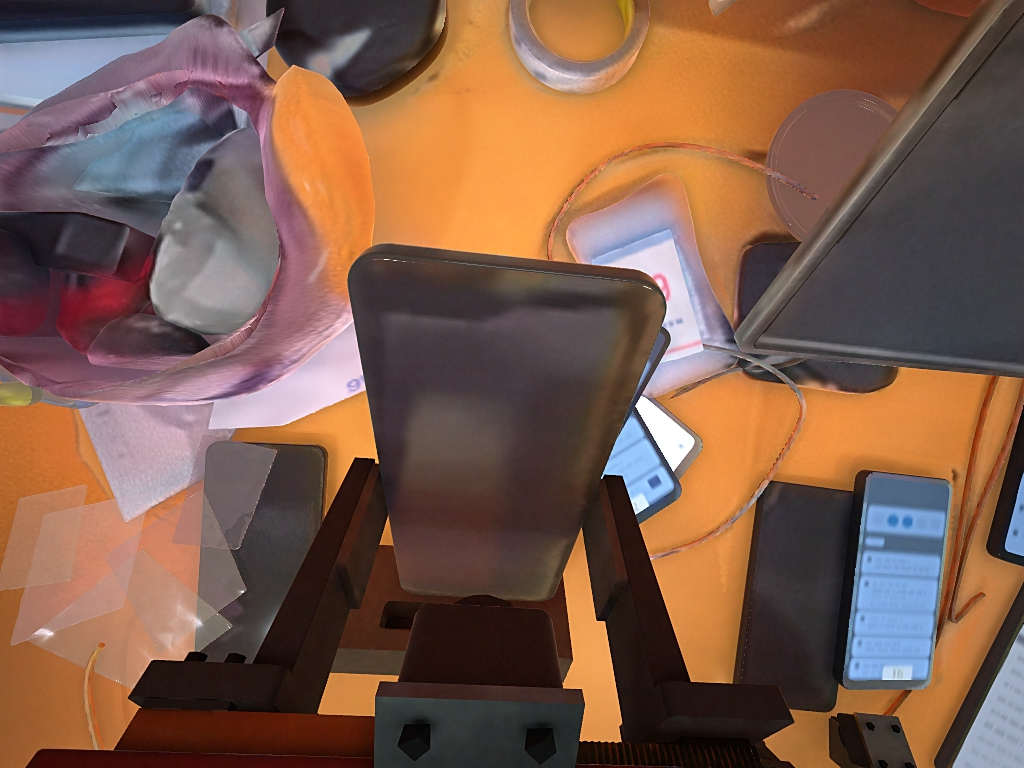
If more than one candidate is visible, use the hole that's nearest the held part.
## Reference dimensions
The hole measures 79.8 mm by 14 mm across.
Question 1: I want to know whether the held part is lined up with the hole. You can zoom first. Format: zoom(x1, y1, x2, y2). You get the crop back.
zoom(140, 148, 760, 768)
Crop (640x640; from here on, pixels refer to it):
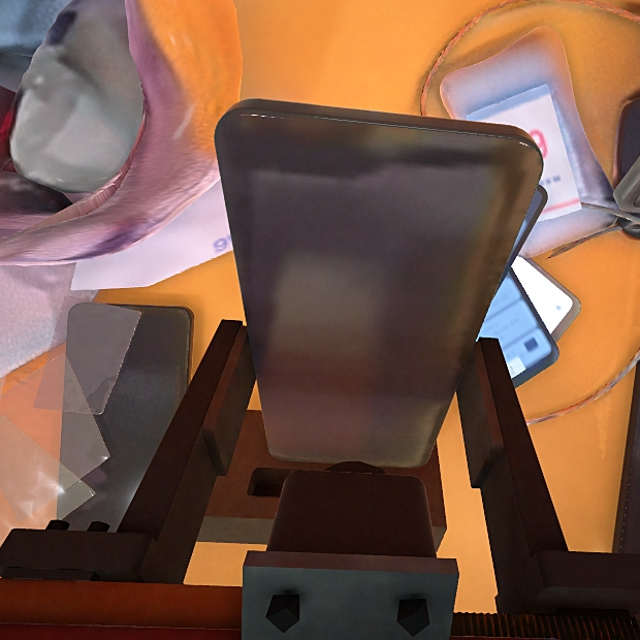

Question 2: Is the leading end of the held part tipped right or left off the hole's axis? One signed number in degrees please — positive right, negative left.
1

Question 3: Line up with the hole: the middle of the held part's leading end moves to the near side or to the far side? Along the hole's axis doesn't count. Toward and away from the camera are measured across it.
near side

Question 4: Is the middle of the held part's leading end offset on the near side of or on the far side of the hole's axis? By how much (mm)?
1.7 mm to the far side

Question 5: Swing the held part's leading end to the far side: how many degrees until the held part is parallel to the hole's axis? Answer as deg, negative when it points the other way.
-6

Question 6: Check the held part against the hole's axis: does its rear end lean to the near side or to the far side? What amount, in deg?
6° to the near side

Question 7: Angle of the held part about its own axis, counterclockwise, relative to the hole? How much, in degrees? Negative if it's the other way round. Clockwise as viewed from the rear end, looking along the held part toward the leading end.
0
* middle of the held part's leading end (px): (349, 456)
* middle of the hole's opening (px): (328, 484)
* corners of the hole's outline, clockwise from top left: (253, 466), (404, 475), (406, 503), (245, 495)
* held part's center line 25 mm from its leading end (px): (351, 431)
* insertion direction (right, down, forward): [-0.11, 0.83, 0.54]
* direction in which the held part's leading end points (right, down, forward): [-0.10, 0.77, 0.63]
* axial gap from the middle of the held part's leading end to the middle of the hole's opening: 24.9 mm
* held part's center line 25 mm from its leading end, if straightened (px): (352, 425)
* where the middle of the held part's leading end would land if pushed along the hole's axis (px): (346, 482)
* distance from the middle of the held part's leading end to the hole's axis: 9.0 mm
